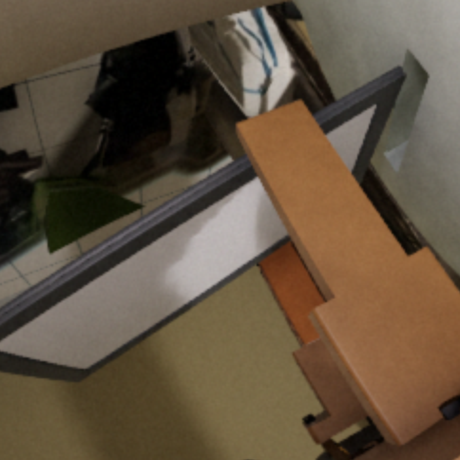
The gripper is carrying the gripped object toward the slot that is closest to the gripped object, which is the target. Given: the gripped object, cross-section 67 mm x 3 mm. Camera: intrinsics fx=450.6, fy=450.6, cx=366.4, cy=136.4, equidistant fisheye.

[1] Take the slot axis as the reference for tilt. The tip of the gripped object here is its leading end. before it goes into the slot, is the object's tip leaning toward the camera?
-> no

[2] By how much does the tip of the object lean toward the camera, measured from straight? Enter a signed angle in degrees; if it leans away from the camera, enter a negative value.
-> -16°

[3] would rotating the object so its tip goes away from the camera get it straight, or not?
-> no

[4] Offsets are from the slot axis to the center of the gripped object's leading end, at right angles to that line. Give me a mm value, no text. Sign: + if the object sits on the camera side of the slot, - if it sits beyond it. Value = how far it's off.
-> -3.5

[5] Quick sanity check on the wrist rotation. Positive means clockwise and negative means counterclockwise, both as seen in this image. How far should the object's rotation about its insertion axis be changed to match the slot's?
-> 3°
